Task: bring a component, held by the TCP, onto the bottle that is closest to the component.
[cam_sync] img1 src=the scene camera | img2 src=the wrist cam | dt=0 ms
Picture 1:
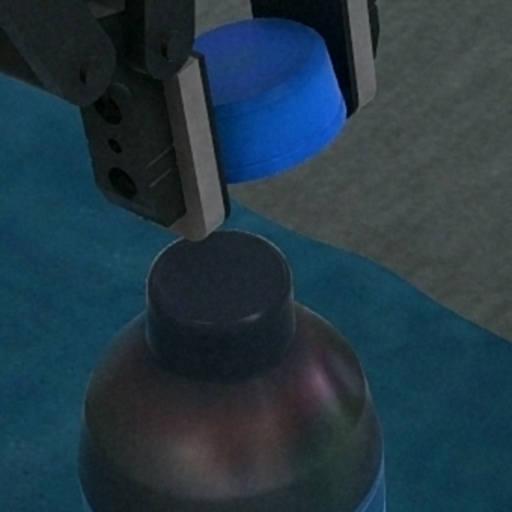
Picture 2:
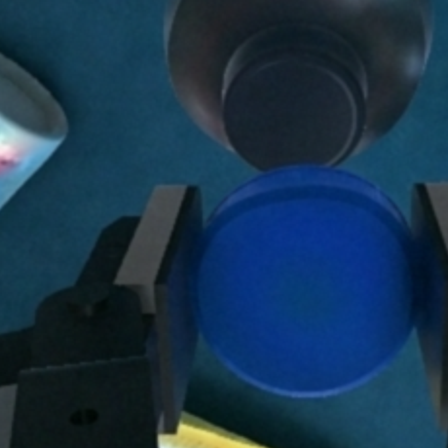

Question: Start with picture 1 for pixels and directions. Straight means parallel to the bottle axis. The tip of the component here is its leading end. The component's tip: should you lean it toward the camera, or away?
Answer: away

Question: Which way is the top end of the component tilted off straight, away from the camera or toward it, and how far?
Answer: Away from the camera, 12 degrees

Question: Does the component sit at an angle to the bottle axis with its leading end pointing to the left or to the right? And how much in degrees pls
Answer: Right, 12°

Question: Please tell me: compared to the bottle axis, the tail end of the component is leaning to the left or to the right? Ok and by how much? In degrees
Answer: Left, 12°

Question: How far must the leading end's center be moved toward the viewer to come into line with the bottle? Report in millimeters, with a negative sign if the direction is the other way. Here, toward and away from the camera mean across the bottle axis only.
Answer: -3.8

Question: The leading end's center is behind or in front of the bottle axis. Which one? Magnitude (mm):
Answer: In front, 3.8 mm

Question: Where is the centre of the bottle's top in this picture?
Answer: (218, 274)

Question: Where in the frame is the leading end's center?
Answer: (251, 132)

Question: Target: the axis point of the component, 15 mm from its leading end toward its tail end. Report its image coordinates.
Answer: (230, 60)

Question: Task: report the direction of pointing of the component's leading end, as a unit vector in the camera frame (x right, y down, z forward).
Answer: [0.28, 0.82, 0.50]

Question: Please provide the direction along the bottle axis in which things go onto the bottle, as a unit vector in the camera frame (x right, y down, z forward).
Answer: [0.07, 0.72, 0.69]

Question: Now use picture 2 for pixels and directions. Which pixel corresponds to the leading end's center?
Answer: (306, 264)

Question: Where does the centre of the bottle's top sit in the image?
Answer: (294, 120)

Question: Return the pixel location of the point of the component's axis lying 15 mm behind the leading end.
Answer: (307, 292)

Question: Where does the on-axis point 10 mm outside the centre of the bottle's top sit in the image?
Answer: (294, 142)

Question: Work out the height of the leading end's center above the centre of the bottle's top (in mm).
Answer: 38.1 mm

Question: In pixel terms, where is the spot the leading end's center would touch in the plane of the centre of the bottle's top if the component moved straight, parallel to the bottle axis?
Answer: (305, 157)

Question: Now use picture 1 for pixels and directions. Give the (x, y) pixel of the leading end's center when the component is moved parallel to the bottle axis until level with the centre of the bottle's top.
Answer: (258, 286)
